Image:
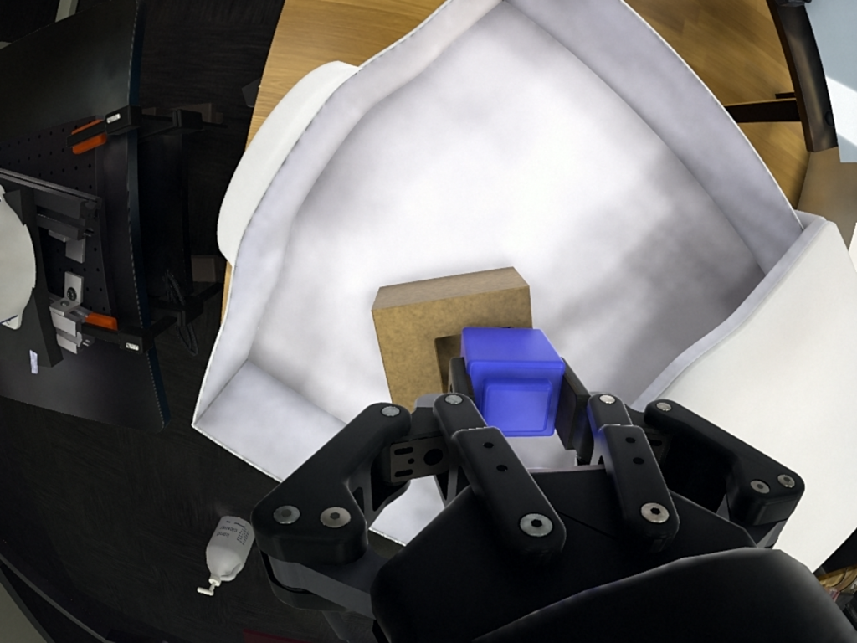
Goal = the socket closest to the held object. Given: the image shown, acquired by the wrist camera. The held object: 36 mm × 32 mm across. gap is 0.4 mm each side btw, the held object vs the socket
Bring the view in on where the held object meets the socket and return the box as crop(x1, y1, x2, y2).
crop(390, 260, 610, 480)
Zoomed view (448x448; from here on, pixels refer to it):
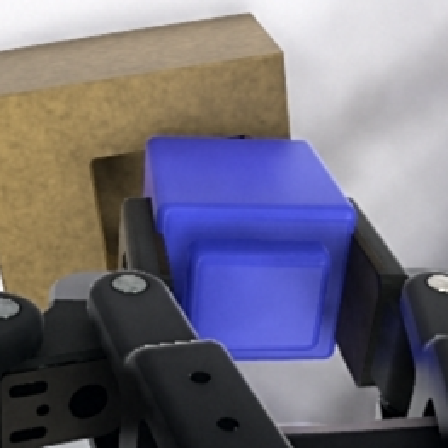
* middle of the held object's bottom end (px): [223, 204]
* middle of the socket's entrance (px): [179, 212]
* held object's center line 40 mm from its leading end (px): [253, 291]
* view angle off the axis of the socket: 27 degrees
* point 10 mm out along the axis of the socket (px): [184, 233]
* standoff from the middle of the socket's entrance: 3.1 mm
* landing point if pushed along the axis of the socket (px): [221, 198]

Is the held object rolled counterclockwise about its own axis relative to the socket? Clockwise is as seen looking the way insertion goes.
no

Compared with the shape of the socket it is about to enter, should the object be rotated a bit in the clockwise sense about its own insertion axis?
No

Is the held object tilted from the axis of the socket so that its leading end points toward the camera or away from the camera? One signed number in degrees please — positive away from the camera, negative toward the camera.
3
